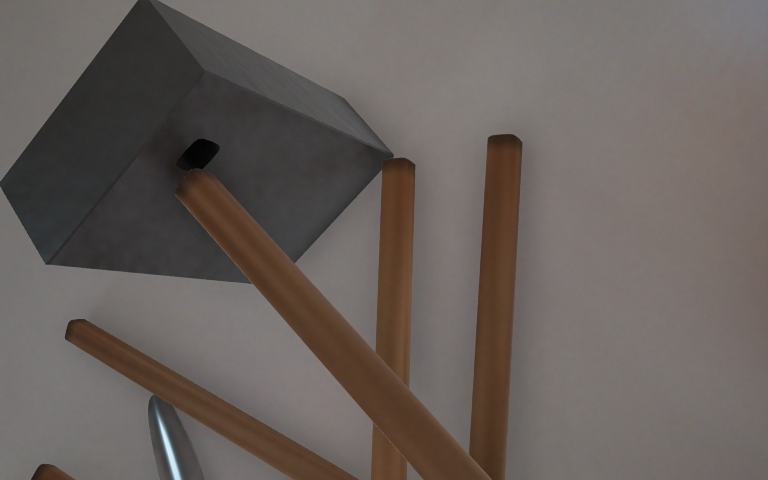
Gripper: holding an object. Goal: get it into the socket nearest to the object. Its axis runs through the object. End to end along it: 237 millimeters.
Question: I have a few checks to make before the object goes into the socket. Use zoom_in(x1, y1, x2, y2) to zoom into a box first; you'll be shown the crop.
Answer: zoom_in(110, 90, 300, 280)
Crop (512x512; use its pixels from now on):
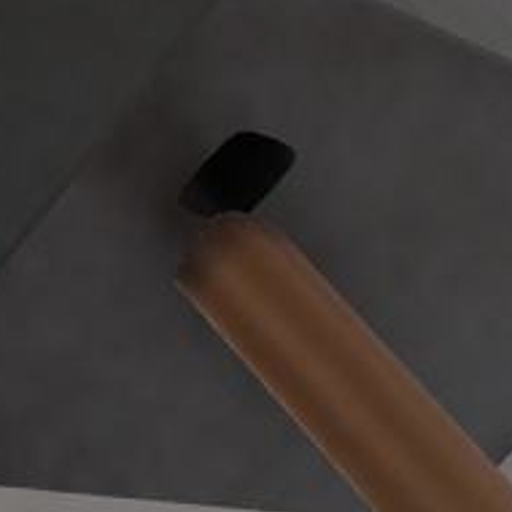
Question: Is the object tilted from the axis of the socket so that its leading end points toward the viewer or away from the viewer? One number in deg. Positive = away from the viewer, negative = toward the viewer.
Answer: 0
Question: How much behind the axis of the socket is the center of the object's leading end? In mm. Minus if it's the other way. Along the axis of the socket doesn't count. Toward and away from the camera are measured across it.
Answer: 3.1
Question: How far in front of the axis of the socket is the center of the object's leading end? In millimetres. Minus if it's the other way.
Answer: -3.1
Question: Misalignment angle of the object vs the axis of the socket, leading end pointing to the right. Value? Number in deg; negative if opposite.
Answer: -5
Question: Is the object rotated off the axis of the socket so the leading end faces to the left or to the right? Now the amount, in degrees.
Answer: 5° left
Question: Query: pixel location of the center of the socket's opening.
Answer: (238, 177)
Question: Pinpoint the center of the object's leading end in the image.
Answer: (220, 247)
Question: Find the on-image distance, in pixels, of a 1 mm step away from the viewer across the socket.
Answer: 7.8
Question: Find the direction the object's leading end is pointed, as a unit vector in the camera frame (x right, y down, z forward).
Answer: [-0.65, -0.66, 0.38]
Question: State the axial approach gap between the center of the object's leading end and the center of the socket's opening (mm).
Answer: 2.2
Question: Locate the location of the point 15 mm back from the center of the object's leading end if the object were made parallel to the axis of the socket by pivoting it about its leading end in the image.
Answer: (320, 385)
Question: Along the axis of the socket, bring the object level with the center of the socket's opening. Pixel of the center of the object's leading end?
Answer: (206, 228)
